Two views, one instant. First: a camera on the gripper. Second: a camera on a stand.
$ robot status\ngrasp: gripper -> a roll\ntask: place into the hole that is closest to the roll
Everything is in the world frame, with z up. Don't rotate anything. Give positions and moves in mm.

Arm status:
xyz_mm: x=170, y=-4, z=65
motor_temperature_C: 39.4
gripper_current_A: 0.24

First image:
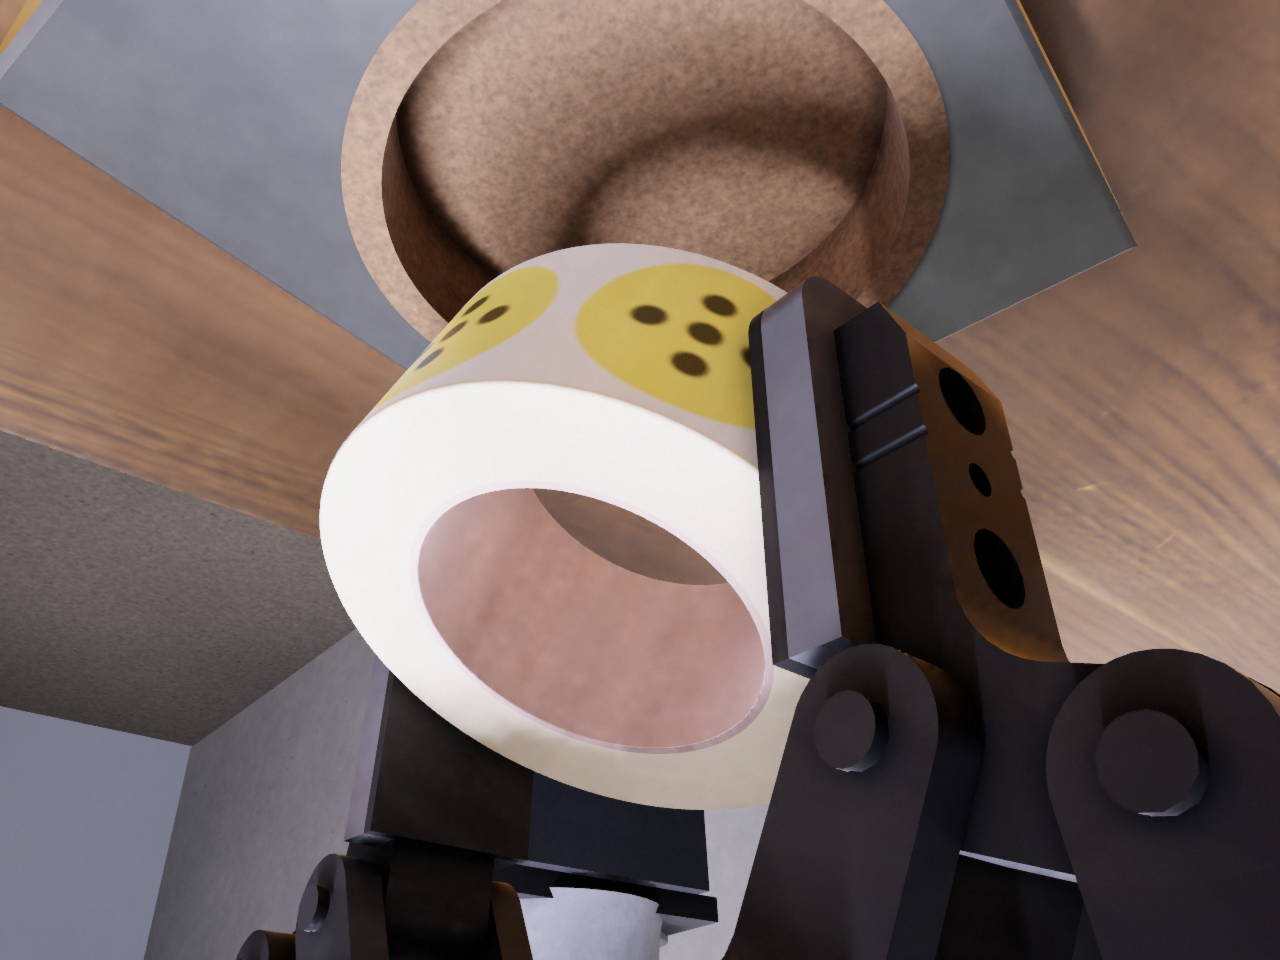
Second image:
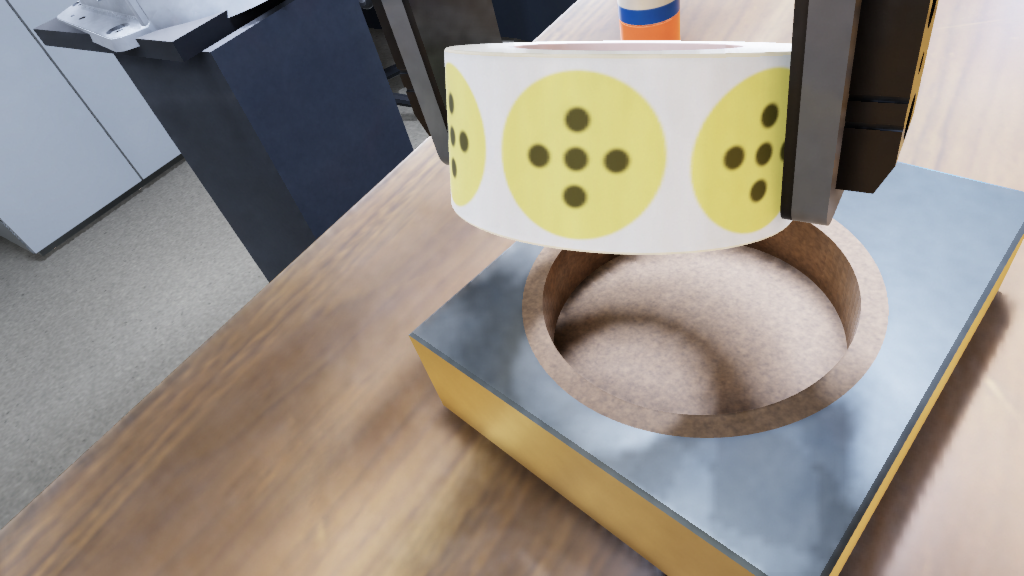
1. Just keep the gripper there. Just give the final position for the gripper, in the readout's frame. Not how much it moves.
x=170, y=-4, z=65
